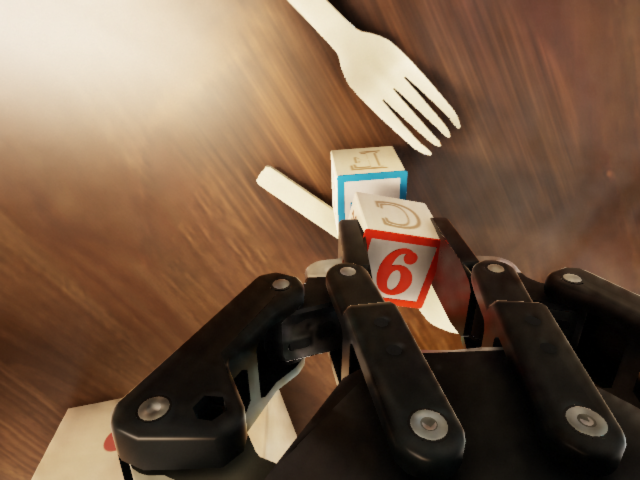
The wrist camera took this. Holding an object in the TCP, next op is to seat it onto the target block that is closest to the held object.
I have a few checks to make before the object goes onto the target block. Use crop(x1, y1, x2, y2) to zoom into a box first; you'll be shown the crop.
crop(260, 140, 450, 330)
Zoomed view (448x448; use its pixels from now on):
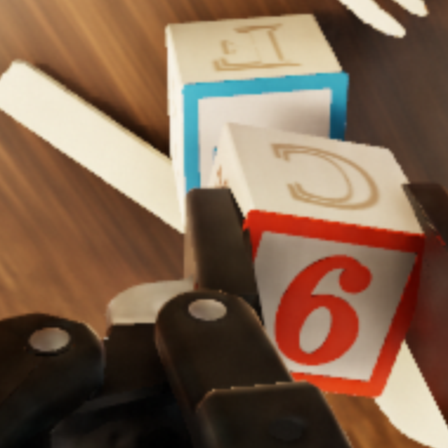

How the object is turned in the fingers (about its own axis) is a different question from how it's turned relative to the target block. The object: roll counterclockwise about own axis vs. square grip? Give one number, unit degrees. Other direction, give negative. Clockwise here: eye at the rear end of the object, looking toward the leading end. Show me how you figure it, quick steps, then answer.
Across its leading end, its midline runs from (203, 197) to (364, 223)
Square in the fingers, that would run from (201, 211) to (368, 209)
So it's rolled about 11° clockwise
Answer: -11

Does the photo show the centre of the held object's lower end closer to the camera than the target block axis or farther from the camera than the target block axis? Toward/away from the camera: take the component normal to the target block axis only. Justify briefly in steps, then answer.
Leading end at (285, 210), target block at (263, 153)
Gap along the axis ≈ 10.5 mm
Pushed straight on, it lands at (275, 182)
Its miss has a component of 31.6 px farther from the camera
Scale that way ≈ 4.96 px/mm
Offset = 31.6 / 4.96 = 6.4 mm
Answer: farther

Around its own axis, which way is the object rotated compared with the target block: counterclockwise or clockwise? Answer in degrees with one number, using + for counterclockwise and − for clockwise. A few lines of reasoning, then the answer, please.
Across its leading end, its midline runs from (203, 197) to (364, 223)
Matched to the target block, that would run from (202, 216) to (368, 205)
So it's rolled about 15° clockwise
Answer: -15

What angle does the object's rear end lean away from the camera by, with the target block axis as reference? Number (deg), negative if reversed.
0

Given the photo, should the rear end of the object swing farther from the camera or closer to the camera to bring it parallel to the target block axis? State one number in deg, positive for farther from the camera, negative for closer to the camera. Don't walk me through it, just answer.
0
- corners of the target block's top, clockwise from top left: (176, 85), (348, 72), (343, 217), (184, 229)
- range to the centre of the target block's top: 19.4 cm
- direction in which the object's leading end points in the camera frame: [-0.03, -0.50, 0.86]
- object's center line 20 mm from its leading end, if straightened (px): (305, 272)
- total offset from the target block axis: 6.4 mm
